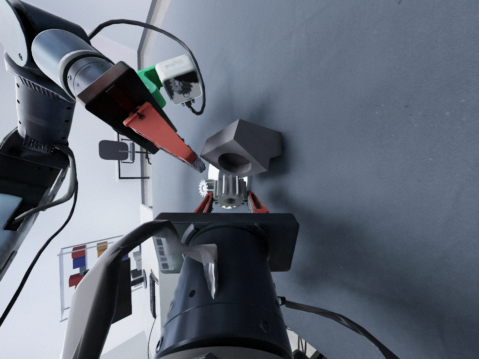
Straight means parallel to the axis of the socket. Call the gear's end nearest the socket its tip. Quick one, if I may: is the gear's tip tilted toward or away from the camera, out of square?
Away
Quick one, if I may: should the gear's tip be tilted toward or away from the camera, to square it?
Toward
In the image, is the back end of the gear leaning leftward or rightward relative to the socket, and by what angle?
Rightward, 12°
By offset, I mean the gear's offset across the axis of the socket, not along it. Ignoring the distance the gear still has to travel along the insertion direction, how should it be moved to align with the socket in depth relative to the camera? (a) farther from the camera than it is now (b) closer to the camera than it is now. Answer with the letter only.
b
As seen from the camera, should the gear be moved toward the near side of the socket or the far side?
near
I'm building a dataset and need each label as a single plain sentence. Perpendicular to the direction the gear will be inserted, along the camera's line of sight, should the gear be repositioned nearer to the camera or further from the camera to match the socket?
It should be repositioned nearer to the camera.
